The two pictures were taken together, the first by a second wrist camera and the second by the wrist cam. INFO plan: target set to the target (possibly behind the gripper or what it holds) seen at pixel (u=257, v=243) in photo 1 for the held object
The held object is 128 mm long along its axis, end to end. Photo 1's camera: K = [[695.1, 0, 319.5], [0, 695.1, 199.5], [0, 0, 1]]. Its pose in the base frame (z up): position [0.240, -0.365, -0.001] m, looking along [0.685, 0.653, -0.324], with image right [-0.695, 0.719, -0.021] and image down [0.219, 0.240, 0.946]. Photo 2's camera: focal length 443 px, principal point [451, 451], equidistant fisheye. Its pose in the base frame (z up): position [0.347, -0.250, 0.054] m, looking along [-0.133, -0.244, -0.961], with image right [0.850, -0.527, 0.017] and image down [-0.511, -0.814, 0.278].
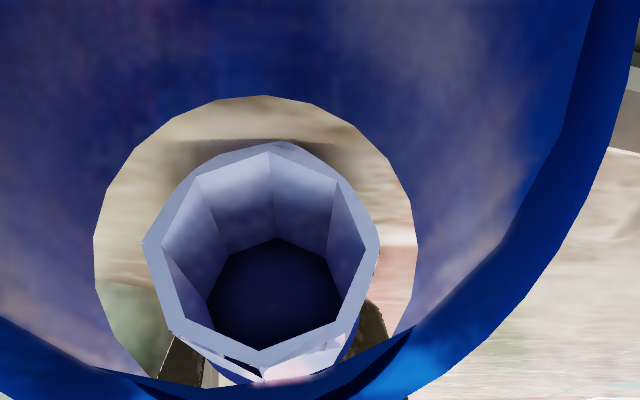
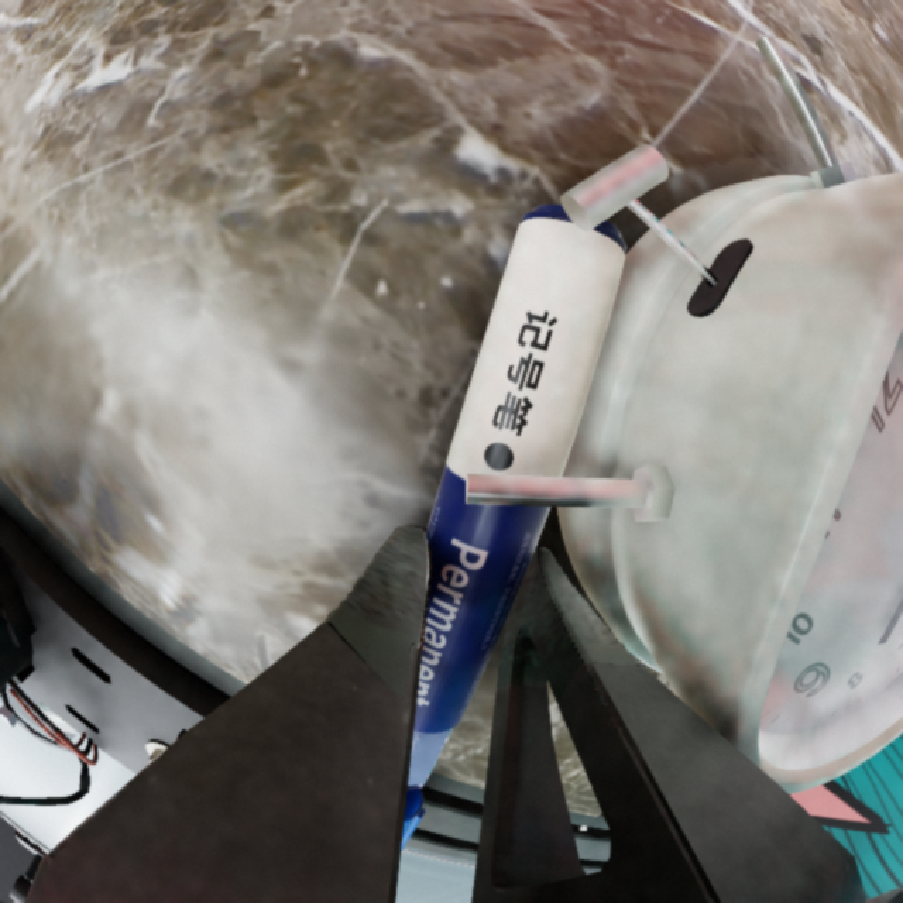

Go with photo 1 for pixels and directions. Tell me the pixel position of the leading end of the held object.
[262, 247]
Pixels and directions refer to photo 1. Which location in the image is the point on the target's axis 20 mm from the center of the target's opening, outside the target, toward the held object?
[265, 294]
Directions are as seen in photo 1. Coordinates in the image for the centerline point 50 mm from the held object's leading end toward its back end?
[279, 328]
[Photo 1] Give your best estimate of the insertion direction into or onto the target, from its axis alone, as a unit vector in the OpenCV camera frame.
[0.05, -0.28, -0.96]
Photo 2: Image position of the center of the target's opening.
[387, 792]
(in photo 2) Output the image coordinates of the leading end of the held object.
[398, 764]
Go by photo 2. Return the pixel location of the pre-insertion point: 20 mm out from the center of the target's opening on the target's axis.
[403, 755]
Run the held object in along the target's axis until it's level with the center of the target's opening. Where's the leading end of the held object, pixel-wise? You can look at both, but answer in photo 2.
[388, 786]
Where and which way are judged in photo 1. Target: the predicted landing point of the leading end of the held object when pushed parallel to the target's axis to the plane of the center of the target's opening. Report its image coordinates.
[256, 203]
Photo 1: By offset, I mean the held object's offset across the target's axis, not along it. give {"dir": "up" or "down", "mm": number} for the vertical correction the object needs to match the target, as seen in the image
{"dir": "down", "mm": 2.4}
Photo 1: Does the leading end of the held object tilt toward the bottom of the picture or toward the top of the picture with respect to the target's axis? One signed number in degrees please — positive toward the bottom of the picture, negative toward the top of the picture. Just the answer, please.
-1
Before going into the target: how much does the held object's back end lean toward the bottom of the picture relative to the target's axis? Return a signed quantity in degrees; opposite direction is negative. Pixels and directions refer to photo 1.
1
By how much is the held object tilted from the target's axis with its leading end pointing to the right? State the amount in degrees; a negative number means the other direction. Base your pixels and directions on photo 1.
-1
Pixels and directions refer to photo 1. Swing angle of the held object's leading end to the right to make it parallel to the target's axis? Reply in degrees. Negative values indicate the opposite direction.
1
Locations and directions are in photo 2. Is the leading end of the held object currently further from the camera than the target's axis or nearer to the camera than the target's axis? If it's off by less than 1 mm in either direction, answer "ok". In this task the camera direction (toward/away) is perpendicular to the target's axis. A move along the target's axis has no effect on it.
further
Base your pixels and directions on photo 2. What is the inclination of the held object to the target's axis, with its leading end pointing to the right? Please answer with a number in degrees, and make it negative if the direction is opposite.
1
